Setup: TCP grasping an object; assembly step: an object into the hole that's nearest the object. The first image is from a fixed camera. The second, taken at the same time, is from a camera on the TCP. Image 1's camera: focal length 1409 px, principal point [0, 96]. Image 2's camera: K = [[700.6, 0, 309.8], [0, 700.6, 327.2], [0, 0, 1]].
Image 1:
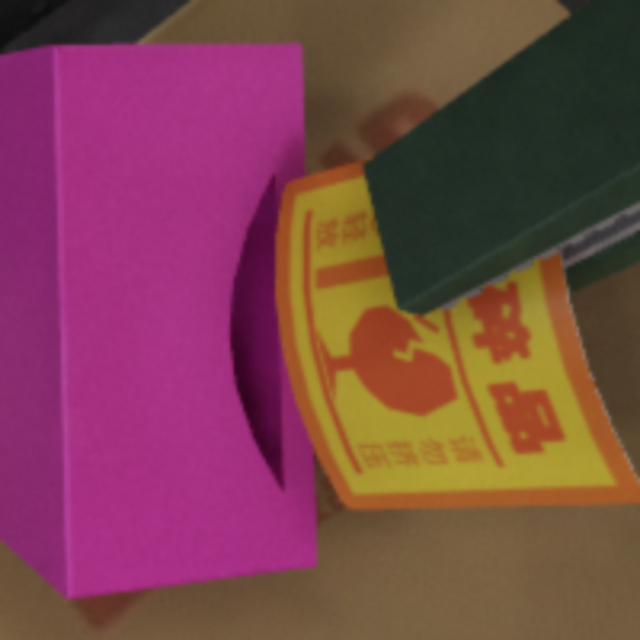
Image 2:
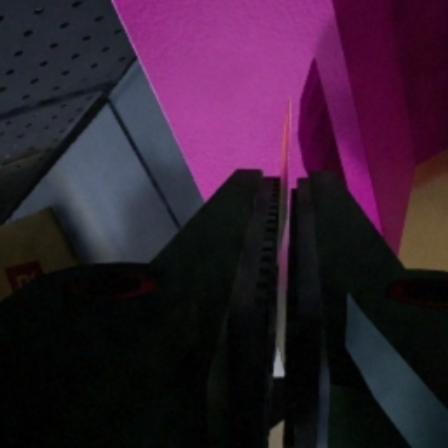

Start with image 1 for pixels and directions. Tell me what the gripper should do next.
Tilt the object's tail end 17° toward the bottom of the picture and 12° nearer to the camera, pivoting on its leading end. Then slide it straight in.
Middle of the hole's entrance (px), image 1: [254, 333]
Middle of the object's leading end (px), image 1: [298, 344]
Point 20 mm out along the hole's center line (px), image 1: [315, 350]
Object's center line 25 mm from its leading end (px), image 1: [422, 325]
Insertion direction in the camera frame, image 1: [-0.30, 0.03, 0.95]
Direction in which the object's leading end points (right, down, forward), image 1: [-0.54, 0.25, 0.80]
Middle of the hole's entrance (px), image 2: [322, 164]
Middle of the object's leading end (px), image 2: [305, 210]
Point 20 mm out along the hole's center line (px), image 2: [302, 224]
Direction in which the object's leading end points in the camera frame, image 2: [-0.01, -0.61, 0.79]
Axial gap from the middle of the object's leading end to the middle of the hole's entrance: 15.7 mm
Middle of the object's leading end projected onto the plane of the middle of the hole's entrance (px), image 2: [320, 163]
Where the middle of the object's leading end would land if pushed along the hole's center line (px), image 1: [252, 332]
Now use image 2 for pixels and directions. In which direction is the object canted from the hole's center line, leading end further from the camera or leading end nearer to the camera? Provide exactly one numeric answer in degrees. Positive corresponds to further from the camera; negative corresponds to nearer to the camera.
19
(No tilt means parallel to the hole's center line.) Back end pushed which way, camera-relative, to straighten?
Away from the camera.
